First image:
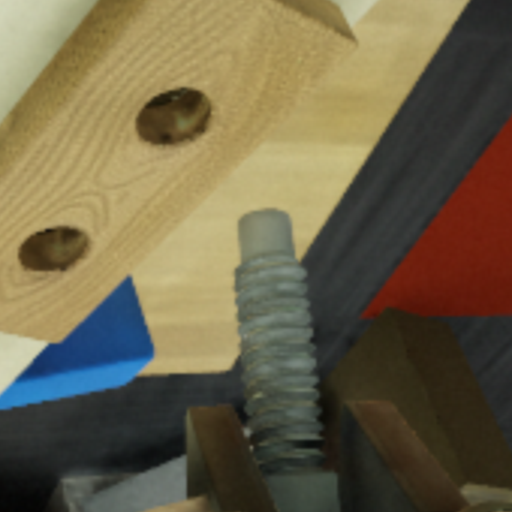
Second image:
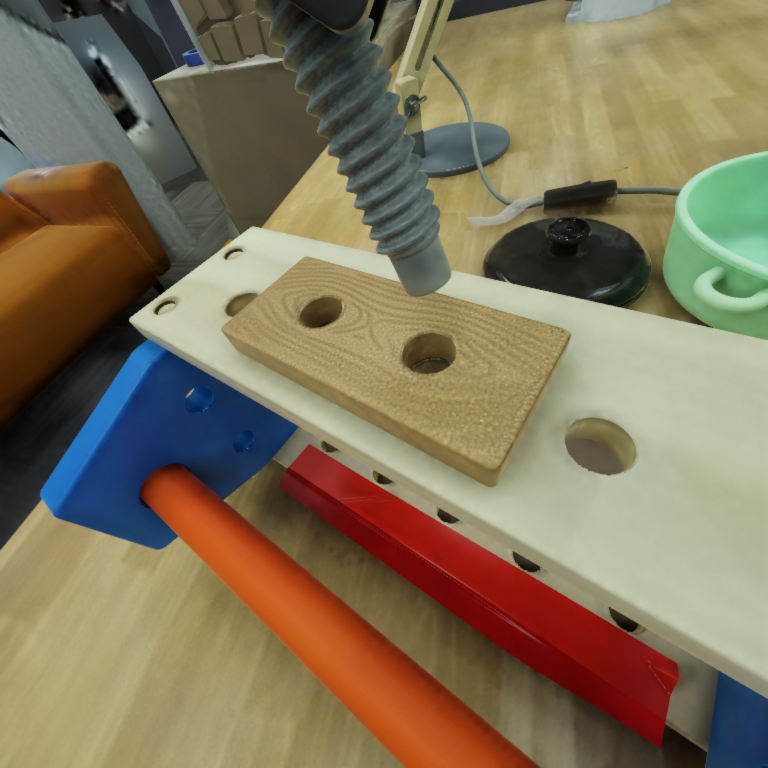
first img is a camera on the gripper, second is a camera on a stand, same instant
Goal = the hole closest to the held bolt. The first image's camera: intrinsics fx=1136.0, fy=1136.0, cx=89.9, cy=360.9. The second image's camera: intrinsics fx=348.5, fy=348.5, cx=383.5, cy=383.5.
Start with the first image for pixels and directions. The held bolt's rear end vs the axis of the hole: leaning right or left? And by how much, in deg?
14.8° left
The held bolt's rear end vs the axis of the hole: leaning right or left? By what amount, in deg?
14.8° left
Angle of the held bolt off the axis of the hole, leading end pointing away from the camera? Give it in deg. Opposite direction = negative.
-11.0
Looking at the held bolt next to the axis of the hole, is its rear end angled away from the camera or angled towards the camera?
Away
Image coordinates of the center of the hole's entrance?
(174, 119)
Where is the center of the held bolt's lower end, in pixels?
(263, 218)
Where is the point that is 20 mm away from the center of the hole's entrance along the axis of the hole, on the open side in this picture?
(208, 208)
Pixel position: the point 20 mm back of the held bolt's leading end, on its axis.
(275, 339)
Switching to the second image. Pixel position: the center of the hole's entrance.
(428, 351)
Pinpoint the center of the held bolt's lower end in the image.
(429, 283)
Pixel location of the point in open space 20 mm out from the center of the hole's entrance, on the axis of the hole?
(420, 283)
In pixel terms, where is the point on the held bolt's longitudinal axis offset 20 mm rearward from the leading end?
(377, 160)
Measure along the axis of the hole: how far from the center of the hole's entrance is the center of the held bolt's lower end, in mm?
25.2 mm
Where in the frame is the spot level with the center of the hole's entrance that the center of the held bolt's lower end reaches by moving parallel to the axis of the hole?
(438, 373)
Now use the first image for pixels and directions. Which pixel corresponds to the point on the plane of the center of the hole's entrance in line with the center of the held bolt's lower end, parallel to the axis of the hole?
(216, 105)
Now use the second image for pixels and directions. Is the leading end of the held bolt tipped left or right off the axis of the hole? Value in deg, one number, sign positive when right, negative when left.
+15.3
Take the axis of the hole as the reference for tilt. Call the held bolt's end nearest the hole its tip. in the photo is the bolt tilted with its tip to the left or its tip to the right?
right
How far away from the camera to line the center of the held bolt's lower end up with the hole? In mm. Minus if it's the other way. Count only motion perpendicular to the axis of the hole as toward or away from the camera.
+7.3
